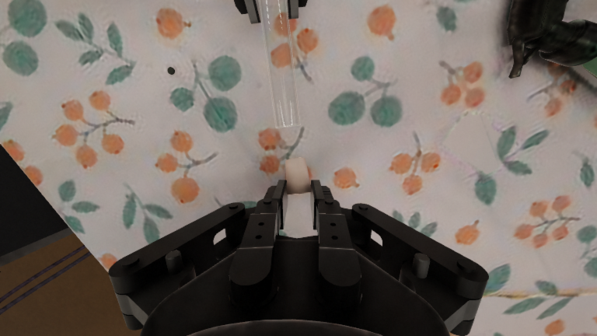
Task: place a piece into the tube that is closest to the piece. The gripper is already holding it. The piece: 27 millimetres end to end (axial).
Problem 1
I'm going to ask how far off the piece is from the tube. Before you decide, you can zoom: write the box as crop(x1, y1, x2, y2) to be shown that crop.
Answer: crop(260, 80, 360, 180)
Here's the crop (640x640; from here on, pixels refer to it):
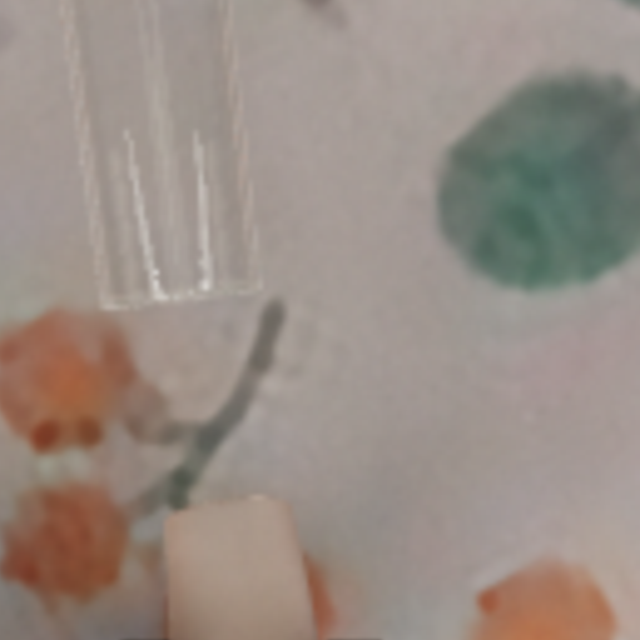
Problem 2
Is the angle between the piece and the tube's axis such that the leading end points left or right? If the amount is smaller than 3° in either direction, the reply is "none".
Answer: none
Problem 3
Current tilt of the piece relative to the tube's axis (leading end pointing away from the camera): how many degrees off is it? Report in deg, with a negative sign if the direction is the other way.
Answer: +19
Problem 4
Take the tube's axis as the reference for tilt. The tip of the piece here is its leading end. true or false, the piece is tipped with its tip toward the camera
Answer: false
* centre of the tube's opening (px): (182, 300)
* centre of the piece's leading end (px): (228, 510)
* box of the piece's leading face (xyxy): [164, 495, 292, 524]
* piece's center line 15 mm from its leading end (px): (242, 631)
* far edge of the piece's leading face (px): (229, 522)
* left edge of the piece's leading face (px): (163, 518)
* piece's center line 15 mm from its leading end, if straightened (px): (242, 628)
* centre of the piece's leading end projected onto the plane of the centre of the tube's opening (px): (203, 298)
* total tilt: 19°
